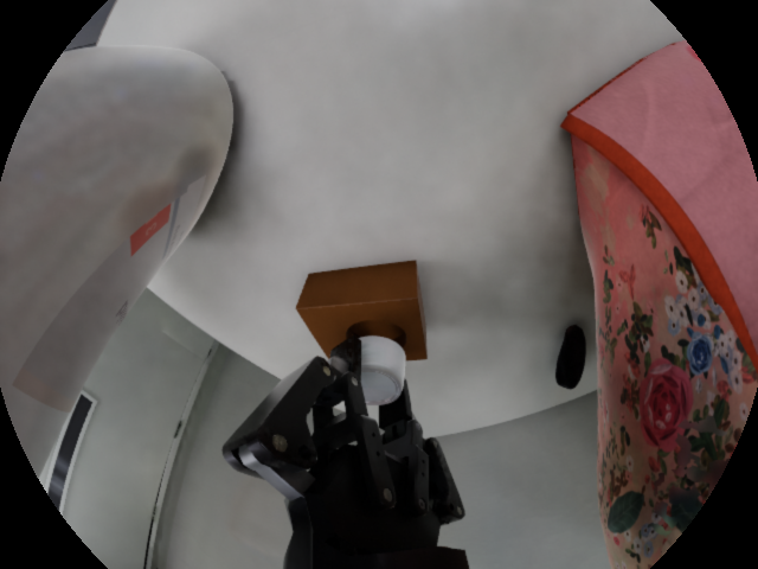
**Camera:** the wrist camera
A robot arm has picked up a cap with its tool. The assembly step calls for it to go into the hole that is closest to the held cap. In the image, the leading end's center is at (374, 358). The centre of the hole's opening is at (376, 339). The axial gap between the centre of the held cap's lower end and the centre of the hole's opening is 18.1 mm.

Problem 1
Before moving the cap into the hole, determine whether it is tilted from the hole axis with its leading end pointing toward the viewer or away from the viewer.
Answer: Away
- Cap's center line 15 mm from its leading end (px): (372, 375)
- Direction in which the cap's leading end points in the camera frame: [0.07, -0.53, 0.84]
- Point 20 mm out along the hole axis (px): (374, 362)
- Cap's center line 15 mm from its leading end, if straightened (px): (372, 377)
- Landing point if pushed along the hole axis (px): (376, 337)
